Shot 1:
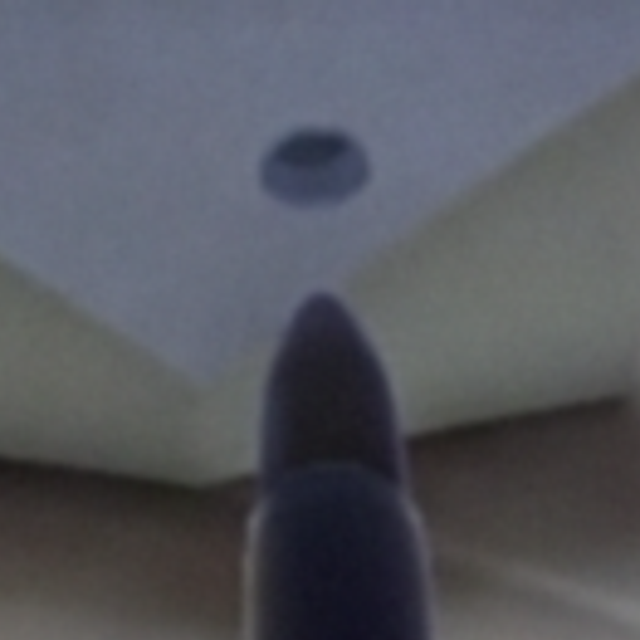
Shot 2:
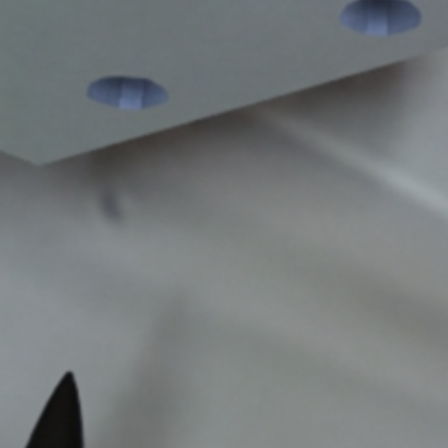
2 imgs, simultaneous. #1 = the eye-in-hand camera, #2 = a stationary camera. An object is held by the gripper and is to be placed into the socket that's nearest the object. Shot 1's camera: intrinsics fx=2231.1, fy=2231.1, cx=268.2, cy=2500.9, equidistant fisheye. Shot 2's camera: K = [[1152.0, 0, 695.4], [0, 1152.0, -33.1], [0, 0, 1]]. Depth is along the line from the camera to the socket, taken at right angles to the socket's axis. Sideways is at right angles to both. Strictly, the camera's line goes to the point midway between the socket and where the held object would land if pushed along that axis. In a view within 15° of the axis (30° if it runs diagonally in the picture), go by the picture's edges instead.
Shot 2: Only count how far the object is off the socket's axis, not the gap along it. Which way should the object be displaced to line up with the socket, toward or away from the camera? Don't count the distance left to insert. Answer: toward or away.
away
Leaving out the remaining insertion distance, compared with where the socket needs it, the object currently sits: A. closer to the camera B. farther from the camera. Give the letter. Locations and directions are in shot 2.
A
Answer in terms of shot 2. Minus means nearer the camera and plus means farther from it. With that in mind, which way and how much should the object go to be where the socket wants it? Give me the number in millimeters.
+2.7 mm
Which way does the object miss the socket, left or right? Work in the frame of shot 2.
left
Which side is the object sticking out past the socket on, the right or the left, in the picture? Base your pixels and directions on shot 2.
left
